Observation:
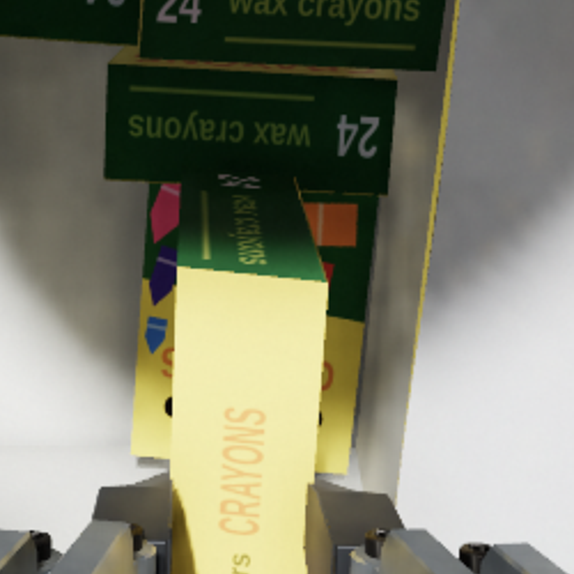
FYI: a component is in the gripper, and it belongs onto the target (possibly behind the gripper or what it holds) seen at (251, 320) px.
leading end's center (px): (228, 359)
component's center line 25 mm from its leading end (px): (226, 407)
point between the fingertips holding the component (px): (235, 488)
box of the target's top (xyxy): [127, 158, 382, 474]
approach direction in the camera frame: [0.04, -0.22, 0.97]
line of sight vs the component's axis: 24.8°
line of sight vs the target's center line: 19.5°
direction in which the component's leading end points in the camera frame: [0.05, -0.28, 0.96]
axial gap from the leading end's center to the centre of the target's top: 68.6 mm
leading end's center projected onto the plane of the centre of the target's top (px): (229, 275)

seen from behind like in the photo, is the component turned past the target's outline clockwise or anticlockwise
anticlockwise

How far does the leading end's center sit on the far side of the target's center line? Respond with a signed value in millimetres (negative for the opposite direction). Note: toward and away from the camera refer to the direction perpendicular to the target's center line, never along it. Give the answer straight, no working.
-14.4

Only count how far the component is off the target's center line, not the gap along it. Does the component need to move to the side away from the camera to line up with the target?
Yes

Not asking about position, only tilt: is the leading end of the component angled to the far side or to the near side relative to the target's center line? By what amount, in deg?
3.4° to the near side

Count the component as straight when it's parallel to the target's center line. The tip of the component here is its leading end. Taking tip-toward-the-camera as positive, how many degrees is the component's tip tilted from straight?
3.4 degrees

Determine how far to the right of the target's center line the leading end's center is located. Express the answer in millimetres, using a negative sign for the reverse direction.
-6.2

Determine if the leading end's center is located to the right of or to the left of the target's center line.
left
